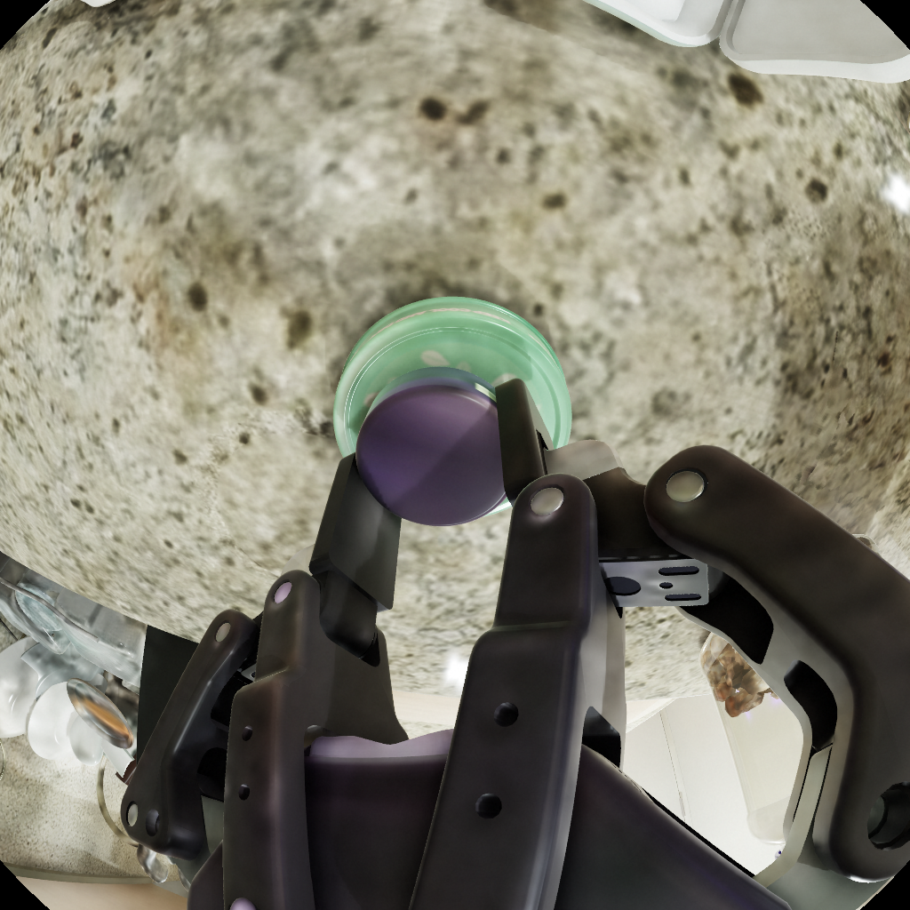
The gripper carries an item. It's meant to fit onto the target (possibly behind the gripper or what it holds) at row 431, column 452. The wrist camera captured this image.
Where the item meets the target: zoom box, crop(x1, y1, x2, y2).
crop(290, 190, 700, 600)
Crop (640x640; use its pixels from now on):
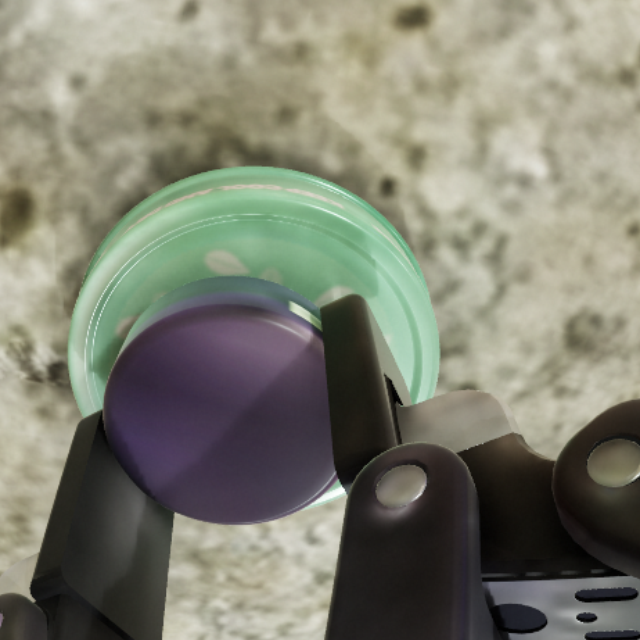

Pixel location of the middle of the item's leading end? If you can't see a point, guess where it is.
(235, 386)

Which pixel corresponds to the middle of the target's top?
(252, 376)

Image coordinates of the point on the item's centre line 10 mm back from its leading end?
(230, 418)

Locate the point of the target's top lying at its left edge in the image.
(66, 369)

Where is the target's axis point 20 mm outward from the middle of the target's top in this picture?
(251, 444)

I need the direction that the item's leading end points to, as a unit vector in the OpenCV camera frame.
[0.03, -0.53, 0.85]

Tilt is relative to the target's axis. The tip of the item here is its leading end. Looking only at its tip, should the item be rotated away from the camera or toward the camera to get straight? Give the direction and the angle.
Toward the camera, 2°

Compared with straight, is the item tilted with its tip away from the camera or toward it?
It's tilted with its tip away from the camera.

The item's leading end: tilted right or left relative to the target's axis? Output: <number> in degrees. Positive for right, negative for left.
2

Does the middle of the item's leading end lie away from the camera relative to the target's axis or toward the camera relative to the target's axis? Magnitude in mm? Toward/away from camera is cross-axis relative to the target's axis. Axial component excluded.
Toward, 2.5 mm

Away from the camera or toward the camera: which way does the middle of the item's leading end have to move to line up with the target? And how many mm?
Away, 2.5 mm
